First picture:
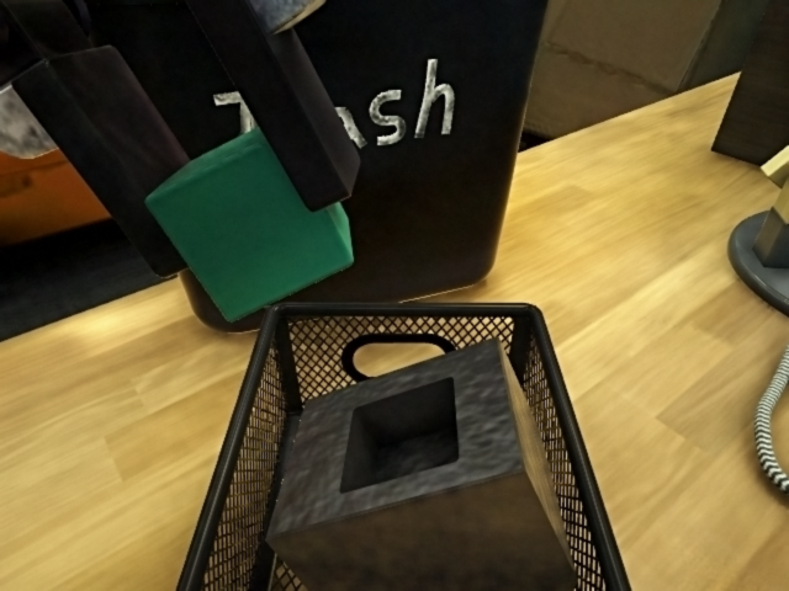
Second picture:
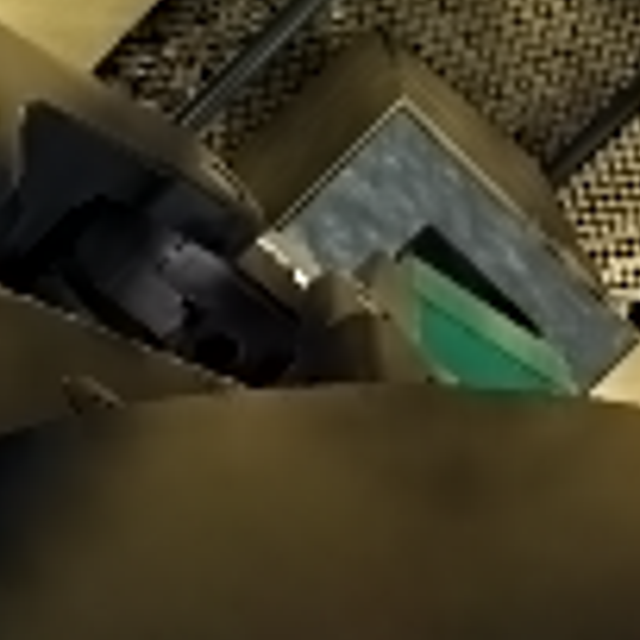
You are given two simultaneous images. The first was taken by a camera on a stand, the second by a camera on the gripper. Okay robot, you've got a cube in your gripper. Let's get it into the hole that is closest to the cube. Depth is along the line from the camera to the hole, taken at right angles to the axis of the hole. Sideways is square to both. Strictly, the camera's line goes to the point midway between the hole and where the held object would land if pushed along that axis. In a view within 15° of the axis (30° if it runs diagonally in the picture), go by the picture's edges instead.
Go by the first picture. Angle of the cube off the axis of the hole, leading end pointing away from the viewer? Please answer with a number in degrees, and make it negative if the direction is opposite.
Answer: 0
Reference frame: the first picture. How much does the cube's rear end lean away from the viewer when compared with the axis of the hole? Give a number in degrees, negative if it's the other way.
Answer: 0
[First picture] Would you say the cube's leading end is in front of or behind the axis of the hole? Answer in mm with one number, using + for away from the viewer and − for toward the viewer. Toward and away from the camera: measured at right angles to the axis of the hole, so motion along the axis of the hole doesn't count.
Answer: 3.7
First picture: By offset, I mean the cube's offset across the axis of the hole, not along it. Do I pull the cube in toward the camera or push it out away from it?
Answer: Pull it in toward the camera, 3.7 mm.
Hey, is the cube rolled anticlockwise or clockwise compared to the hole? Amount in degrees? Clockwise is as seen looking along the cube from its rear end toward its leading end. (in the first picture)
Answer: anticlockwise, 10°
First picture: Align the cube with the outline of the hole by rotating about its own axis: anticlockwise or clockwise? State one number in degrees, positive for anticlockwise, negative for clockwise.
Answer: -10
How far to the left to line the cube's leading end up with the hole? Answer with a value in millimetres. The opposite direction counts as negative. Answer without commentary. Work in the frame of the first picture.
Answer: -1.2
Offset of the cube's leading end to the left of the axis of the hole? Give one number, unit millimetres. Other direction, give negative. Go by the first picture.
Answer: 1.2
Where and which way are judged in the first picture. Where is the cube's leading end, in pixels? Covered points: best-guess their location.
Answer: [295, 268]
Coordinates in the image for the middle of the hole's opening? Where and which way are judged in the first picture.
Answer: [399, 431]
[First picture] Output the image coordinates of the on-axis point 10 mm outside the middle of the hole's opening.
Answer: [381, 399]
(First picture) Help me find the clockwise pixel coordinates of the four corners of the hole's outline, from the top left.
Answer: [353, 408], [453, 375], [459, 460], [338, 494]
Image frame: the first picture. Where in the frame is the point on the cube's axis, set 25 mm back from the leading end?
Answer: [224, 152]
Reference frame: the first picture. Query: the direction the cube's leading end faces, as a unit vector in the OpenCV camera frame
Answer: [0.42, 0.80, 0.44]
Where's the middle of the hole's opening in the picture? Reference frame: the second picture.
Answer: [430, 335]
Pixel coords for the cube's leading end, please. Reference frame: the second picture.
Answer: [432, 378]
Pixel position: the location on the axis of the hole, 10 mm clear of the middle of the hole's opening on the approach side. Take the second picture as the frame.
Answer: [430, 349]
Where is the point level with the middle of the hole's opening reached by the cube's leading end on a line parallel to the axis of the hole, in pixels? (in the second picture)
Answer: [431, 313]
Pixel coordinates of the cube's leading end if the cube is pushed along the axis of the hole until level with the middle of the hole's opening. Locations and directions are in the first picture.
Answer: [390, 425]
